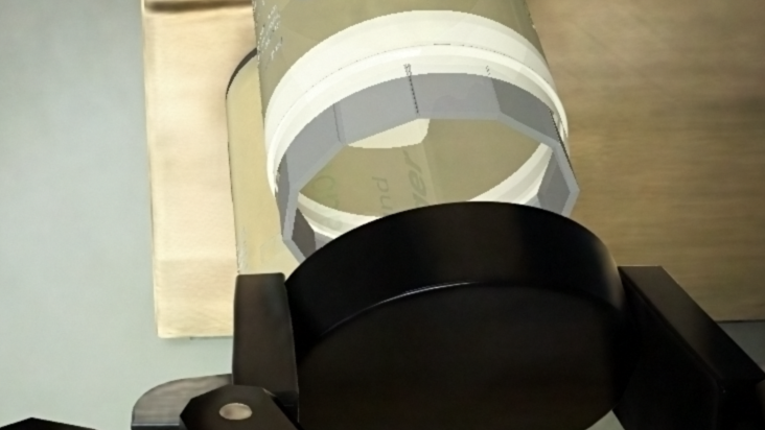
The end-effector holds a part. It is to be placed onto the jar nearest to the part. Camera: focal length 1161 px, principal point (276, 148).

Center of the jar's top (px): (429, 216)
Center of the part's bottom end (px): (443, 312)
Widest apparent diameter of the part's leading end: 352 px
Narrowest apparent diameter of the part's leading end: 197 px
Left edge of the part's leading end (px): (274, 345)
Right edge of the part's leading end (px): (618, 279)
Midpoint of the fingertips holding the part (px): (441, 323)
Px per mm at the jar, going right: 6.7
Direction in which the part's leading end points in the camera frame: [-0.07, -0.72, 0.69]
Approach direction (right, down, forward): [-0.08, -0.72, 0.69]
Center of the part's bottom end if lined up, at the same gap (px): (444, 286)
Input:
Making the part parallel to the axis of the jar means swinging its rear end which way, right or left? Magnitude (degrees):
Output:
0°
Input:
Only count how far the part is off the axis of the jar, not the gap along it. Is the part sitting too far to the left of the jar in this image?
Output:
Yes
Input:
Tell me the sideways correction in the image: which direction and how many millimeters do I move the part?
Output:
Right, 1.0 mm
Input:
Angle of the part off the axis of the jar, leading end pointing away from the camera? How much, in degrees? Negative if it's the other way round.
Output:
0
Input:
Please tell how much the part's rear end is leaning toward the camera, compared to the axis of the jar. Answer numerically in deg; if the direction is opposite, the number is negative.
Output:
0
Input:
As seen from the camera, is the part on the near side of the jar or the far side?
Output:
far
